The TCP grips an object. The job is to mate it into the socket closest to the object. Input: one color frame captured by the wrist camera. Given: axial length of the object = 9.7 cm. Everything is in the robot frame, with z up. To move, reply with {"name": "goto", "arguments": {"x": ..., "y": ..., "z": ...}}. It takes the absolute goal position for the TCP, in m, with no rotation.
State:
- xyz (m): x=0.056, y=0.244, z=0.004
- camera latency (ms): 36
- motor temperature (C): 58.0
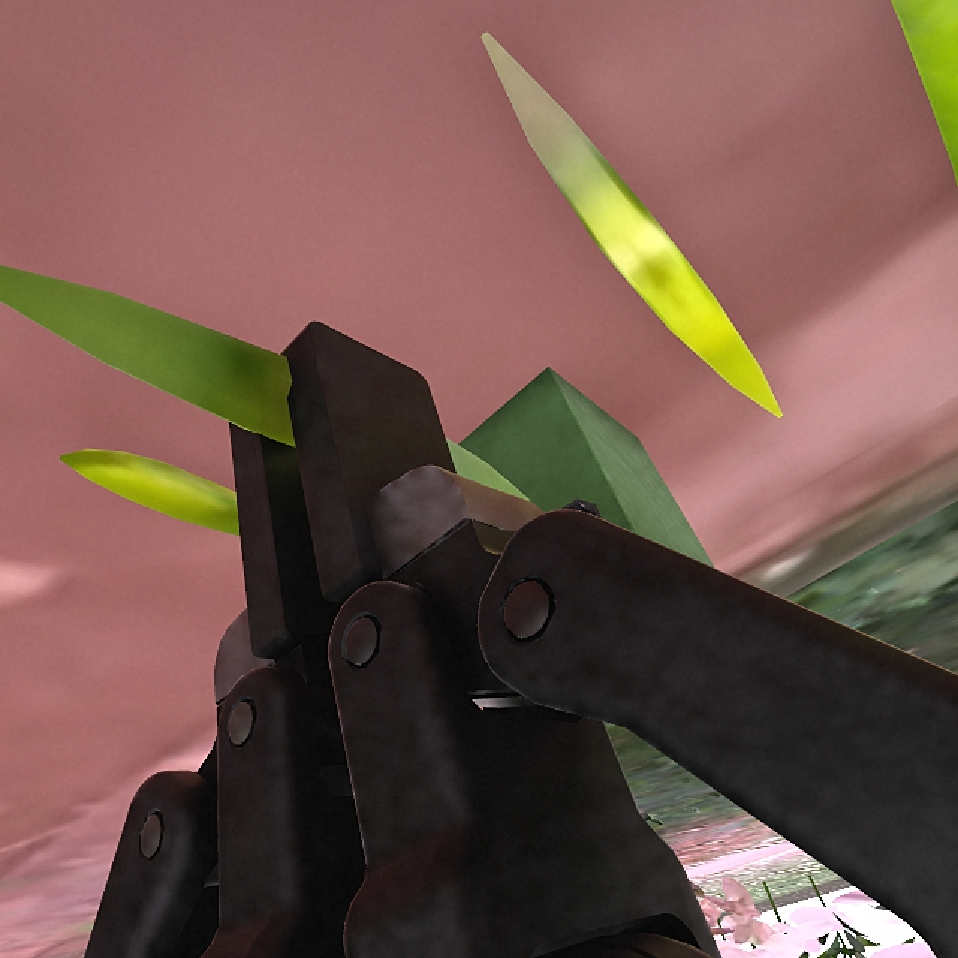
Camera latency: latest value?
36 ms

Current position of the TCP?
x=0.056, y=0.244, z=0.004
